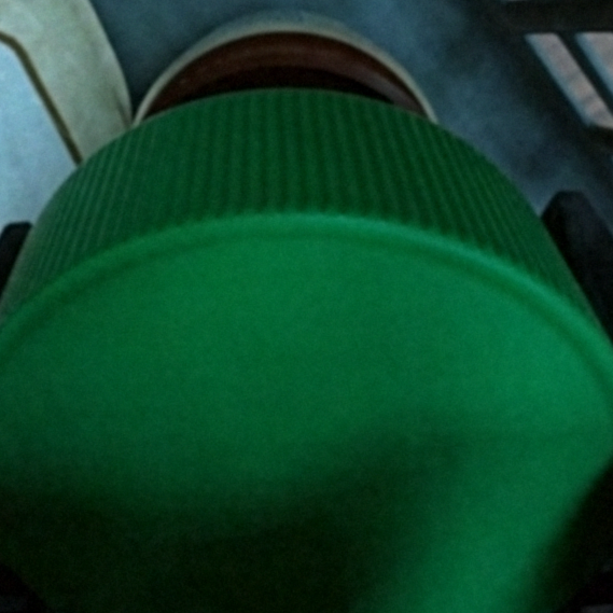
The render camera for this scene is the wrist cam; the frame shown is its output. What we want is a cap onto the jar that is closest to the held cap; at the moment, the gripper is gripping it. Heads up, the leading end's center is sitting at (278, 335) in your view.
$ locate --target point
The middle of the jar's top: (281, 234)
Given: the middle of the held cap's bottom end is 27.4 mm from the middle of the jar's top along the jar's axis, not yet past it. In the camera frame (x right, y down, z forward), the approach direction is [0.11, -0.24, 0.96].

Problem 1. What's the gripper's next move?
Swing the cap's rear end 14 degrees closer to the camera, pivoting on its leading end. Move the cap 0.6 mm right and 4.1 mm closer to the camera. Then push it straight on.
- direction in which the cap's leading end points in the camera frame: [0.07, -0.47, 0.88]
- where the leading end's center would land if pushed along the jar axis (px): (278, 258)
